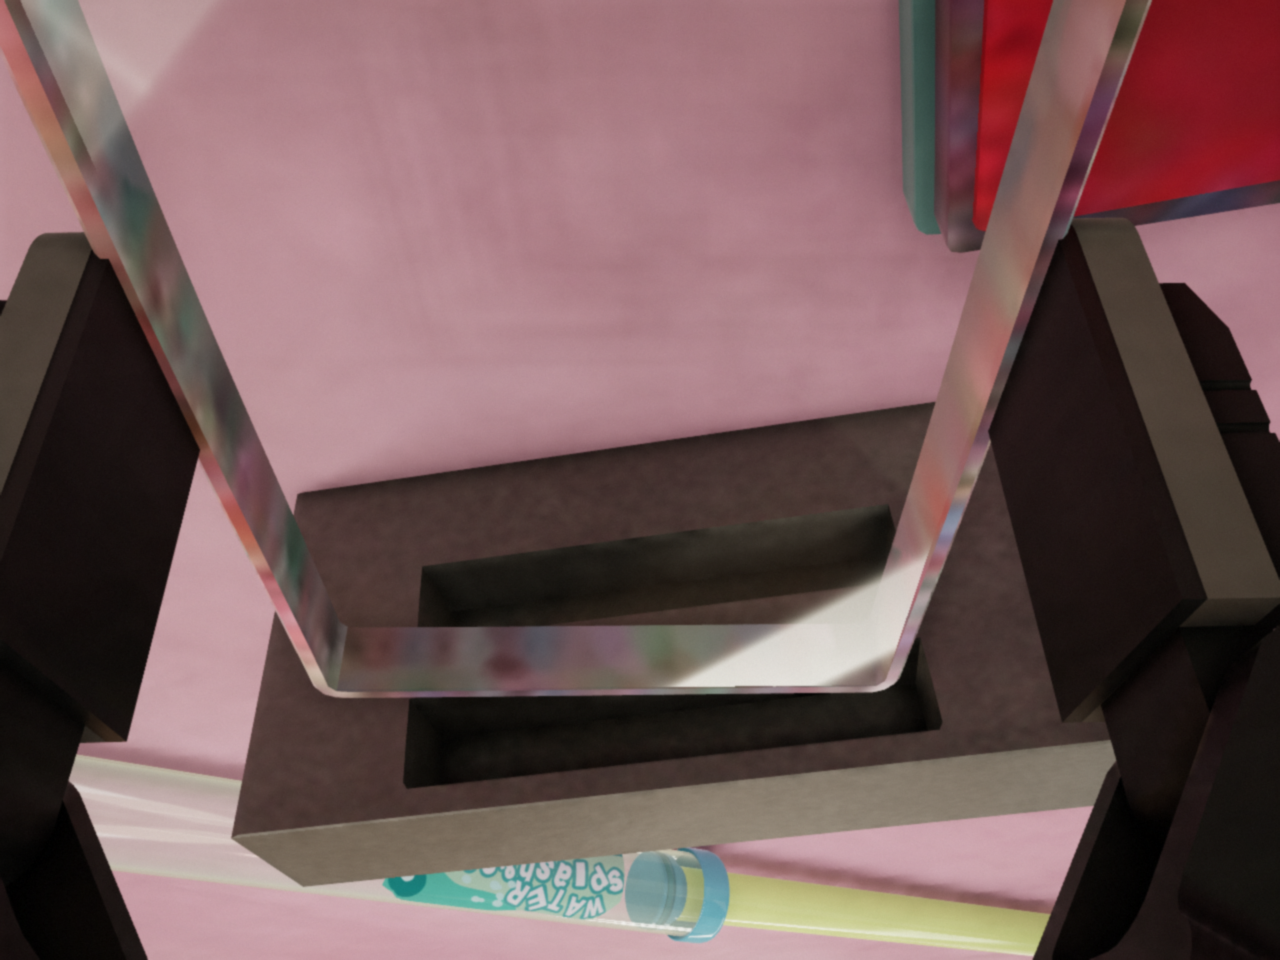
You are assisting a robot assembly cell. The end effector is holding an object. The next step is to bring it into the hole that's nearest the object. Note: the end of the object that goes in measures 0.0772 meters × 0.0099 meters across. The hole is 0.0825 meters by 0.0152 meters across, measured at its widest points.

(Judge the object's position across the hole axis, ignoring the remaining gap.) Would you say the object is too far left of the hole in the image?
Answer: Yes
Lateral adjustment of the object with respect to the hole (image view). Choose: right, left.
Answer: Right
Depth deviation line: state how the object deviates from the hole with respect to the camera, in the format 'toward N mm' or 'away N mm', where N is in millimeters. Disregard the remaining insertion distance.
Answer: toward 1.8 mm
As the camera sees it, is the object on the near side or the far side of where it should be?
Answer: the near side
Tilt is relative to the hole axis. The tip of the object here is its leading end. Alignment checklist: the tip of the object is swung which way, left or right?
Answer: left
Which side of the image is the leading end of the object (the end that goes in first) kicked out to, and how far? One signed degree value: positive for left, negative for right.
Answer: 12°
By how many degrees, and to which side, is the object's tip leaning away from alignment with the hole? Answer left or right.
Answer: 12 degrees, left
